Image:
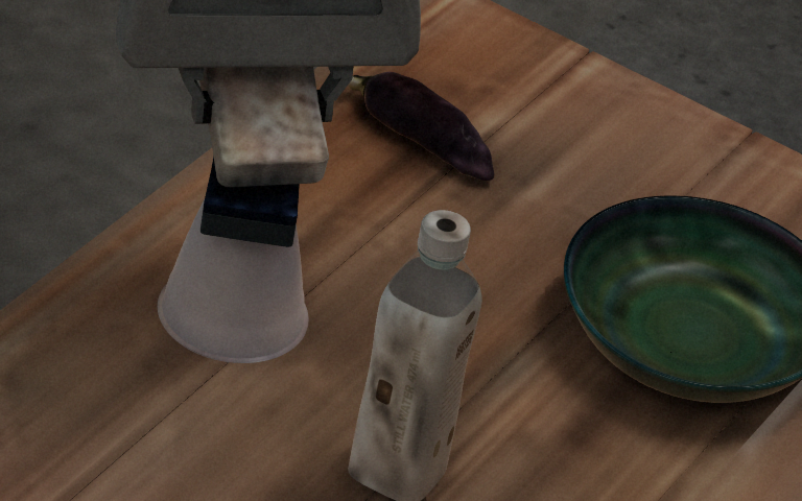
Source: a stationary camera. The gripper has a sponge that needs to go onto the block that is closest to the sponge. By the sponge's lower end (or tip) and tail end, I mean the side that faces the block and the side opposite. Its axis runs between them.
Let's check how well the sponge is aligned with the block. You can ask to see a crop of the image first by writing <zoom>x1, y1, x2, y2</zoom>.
<zoom>140, 0, 430, 290</zoom>
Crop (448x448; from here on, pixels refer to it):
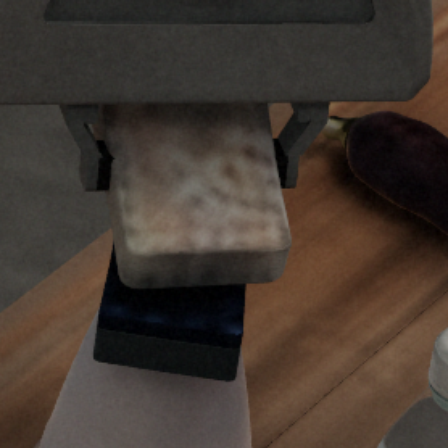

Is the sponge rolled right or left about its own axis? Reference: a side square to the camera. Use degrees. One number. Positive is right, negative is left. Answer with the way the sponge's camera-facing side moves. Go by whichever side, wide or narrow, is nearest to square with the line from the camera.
18.1

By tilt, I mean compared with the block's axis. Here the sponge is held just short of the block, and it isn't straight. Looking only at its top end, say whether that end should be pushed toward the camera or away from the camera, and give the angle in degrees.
Away from the camera, 13.8°

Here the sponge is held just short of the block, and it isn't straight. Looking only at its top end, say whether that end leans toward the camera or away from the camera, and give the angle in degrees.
Toward the camera, 13.8°

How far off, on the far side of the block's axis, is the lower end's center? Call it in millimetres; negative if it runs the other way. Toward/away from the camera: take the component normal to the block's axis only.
18

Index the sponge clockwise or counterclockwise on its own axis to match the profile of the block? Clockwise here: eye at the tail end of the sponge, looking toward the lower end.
Clockwise

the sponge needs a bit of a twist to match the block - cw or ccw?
cw

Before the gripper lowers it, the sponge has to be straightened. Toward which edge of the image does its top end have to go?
Left

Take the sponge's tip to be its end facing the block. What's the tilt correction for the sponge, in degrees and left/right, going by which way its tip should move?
2.5° right
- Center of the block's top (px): (181, 235)
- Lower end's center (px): (185, 182)
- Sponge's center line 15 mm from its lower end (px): (190, 161)
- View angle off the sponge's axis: 39.4 deg
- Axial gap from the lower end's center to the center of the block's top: 16 mm
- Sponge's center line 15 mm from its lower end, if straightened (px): (189, 155)
